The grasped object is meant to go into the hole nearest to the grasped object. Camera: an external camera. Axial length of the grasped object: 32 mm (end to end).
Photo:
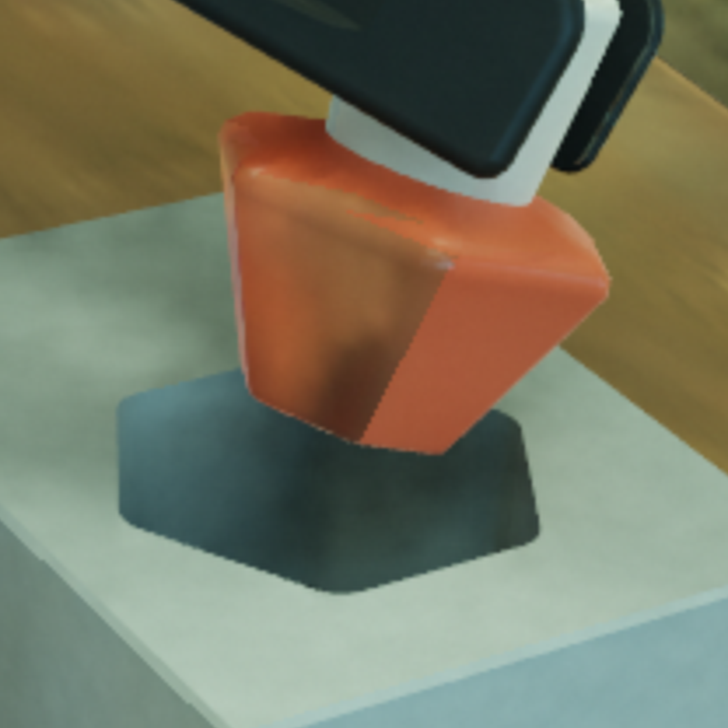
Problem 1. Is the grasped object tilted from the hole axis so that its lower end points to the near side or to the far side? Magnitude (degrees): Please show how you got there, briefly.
If it were straight, the grasped object would be seen about 60° from end-on
It's seen about 76° from end-on
Its top leans 76 - 60 = 16° to the far side, so its lower end points to the near side
Final answer: 16 deg to the near side
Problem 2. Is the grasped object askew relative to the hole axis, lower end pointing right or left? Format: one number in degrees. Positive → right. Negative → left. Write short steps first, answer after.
Lower end at [340, 411]
10 mm back along its center line: [389, 273]
If it were straight, that would be at [353, 279]
The difference has a component of 36.1 px right
At about 15.22 px/mm, that's 36.1 / 15.22 = 2.4 mm
Its top leans asin(2.4 / 10) = 14° that way, so its lower end points left
Final answer: -14
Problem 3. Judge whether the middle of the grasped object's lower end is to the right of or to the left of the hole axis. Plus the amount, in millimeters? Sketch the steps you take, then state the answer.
Lower end at [340, 411], hole at [325, 467]
Gap along the axis ≈ 4.6 mm
Pushed straight in, it lands at [335, 470]
Its miss has a component of 9.5 px right
Scale that way ≈ 14.86 px/mm
Offset = 9.5 / 14.86 = 0.6 mm
Final answer: 0.6 mm right
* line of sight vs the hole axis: 59 deg
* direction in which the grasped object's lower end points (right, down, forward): [-0.34, 0.91, 0.24]
